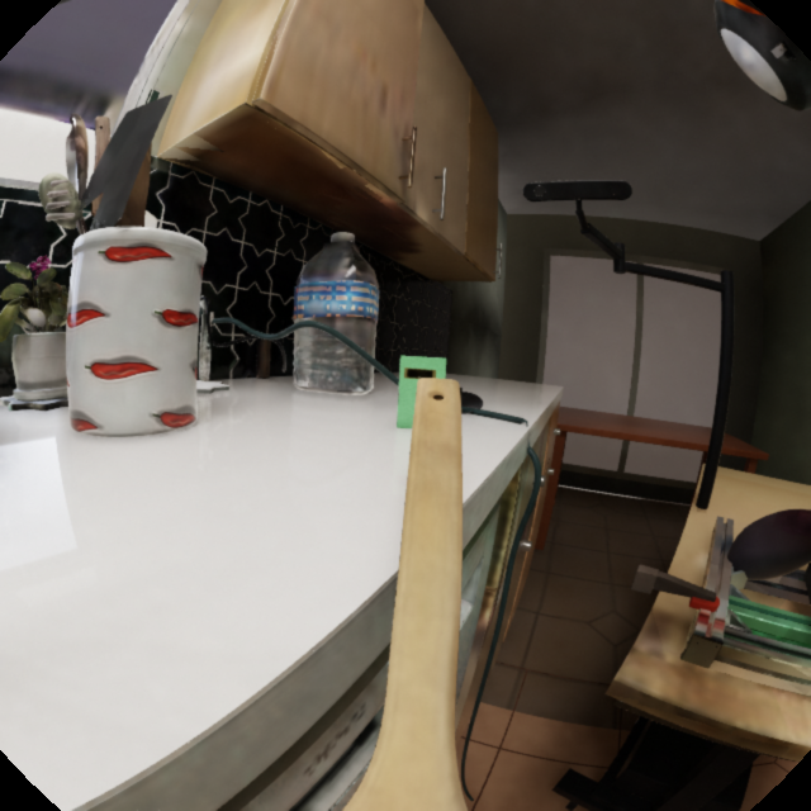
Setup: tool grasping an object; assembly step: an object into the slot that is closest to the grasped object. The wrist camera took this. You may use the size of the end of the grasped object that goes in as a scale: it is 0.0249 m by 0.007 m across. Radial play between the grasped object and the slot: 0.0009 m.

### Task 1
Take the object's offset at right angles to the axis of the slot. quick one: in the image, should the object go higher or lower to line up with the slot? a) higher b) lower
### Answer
b
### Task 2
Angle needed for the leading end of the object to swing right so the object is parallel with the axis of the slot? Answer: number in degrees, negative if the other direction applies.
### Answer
-7
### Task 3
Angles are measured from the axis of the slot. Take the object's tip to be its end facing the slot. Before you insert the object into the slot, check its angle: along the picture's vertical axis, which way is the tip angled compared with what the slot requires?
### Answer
Up
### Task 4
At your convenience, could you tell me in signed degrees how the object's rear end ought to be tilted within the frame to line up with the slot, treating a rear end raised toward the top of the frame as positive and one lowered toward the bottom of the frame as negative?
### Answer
+25°
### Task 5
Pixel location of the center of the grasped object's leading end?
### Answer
x=438, y=382
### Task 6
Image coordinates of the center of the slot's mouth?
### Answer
x=420, y=373
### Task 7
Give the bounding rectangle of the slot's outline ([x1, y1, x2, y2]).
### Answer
[406, 368, 433, 378]
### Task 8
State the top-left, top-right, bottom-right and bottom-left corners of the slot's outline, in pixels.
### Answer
x=407, y=368, x=433, y=370, x=432, y=378, x=406, y=377
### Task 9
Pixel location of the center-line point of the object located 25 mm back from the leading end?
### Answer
x=437, y=405
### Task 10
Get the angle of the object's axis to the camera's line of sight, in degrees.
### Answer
29°
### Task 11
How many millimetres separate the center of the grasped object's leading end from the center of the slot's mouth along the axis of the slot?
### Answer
Can't tell exactly when looking along the axis: probably 126 to 165 mm. A look from the side would help.
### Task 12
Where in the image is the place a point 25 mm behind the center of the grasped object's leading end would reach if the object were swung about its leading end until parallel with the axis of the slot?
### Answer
x=443, y=386
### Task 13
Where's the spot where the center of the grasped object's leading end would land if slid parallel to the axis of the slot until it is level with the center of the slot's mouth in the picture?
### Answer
x=420, y=370
